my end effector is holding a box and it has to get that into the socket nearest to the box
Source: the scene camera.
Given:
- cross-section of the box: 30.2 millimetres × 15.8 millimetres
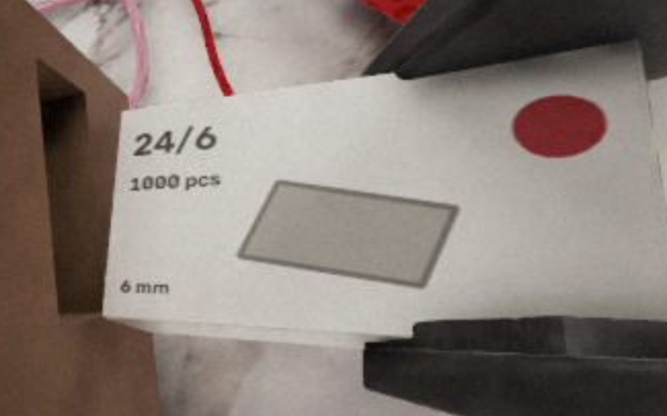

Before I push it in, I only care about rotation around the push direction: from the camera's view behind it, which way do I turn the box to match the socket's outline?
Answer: Counterclockwise

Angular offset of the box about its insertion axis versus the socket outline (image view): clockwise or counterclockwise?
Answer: clockwise

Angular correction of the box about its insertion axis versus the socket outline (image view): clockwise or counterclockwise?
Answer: counterclockwise

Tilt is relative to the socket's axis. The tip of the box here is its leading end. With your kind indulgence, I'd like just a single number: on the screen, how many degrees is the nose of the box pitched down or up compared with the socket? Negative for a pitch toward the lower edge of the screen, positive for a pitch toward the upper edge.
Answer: +4°

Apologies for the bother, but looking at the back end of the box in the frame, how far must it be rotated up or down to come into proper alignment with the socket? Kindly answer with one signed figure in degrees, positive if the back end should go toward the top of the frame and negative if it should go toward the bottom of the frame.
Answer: +4°

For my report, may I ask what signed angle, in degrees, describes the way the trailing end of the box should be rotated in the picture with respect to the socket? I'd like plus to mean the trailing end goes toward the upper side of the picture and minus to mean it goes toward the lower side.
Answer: +4°

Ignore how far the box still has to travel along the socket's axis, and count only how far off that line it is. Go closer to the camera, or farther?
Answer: Closer.

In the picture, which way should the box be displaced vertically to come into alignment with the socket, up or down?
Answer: Up

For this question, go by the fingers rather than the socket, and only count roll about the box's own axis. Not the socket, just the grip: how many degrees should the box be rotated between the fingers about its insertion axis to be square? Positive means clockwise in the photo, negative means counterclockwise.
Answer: -2°

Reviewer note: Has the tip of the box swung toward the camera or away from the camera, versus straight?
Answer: The tip has swung 11° away from the camera.

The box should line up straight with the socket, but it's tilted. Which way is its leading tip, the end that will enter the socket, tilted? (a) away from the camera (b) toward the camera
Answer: a
